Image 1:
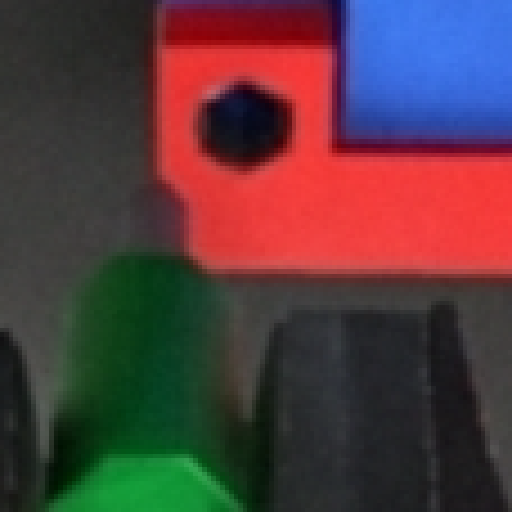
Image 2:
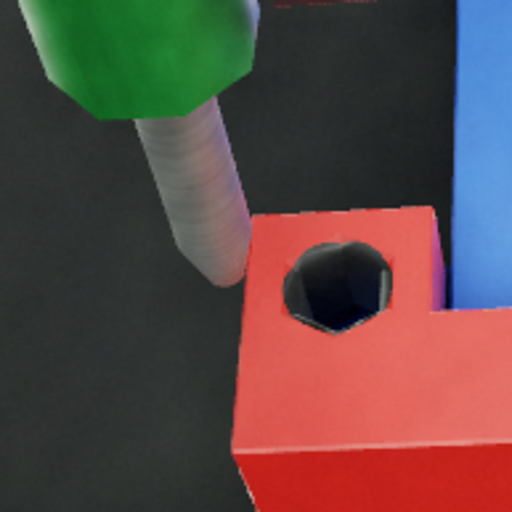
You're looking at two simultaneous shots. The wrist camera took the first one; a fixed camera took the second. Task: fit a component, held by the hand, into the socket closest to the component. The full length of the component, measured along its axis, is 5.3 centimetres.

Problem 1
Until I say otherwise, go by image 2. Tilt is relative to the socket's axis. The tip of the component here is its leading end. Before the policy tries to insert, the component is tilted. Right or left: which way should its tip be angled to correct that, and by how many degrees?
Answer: Right, 1.6 degrees
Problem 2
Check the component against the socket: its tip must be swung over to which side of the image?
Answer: Right
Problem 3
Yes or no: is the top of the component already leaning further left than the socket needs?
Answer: no
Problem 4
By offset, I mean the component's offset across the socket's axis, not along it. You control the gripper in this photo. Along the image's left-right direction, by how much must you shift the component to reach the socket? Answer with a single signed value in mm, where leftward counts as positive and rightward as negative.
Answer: -8.4 mm
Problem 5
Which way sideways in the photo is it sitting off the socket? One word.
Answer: left
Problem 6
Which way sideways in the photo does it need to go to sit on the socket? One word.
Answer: right
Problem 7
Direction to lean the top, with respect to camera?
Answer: Toward the camera.
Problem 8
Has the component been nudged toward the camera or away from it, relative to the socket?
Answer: Toward it
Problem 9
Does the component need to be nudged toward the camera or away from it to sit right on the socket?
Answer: Away from it
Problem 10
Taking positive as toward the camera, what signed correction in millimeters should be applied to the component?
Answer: -0.6 mm
